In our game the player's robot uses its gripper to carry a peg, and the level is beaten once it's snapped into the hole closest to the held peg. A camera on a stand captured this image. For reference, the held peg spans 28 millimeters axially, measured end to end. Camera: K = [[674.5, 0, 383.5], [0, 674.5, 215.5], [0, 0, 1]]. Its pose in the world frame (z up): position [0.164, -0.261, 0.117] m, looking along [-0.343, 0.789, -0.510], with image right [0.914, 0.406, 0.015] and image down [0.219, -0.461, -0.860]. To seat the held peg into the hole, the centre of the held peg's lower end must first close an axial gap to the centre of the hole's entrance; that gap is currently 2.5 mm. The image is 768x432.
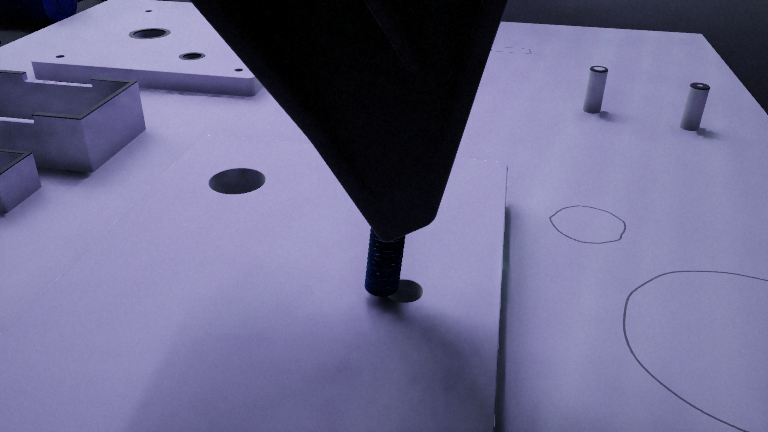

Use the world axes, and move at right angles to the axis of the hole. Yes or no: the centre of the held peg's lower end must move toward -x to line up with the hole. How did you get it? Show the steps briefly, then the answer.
Move to the right ≈ 5.4 mm, along [0.92, 0.38, 0.00]
Move further from the camera ≈ 2.2 mm, along [-0.38, 0.92, 0.00]
x: 5.4 × 0.92 + 2.2 × -0.38 = 4.1 mm
Answer: no
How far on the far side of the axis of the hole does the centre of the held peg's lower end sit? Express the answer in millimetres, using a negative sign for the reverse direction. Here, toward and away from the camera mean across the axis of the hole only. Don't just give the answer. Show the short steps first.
Lower end at (381, 286), hole at (404, 290)
Gap along the axis ≈ 2.5 mm
Pushed straight in, it lands at (381, 295)
Its miss has a component of 5.7 px nearer to the camera
Scale that way ≈ 2.58 px/mm
Offset = 5.7 / 2.58 = 2.2 mm
Answer: -2.2
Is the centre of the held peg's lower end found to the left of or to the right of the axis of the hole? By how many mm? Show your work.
Lower end at (381, 286), hole at (404, 290)
Gap along the axis ≈ 2.5 mm
Pushed straight in, it lands at (381, 295)
Its miss has a component of 22.7 px to the left
Scale that way ≈ 4.24 px/mm
Offset = 22.7 / 4.24 = 5.4 mm
Answer: left, 5.4 mm
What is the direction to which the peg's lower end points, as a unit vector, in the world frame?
[-0.08, -0.01, -1.00]
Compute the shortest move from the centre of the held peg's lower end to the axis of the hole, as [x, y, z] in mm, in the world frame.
[4.1, 4.1, 0.0]
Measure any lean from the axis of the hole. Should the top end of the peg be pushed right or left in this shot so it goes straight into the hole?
Left.
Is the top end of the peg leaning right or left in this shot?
Right.
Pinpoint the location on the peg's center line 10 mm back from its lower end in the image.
(385, 251)
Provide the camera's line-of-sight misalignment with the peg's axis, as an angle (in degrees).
52 degrees
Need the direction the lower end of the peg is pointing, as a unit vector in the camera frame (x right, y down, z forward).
[-0.10, 0.84, 0.53]
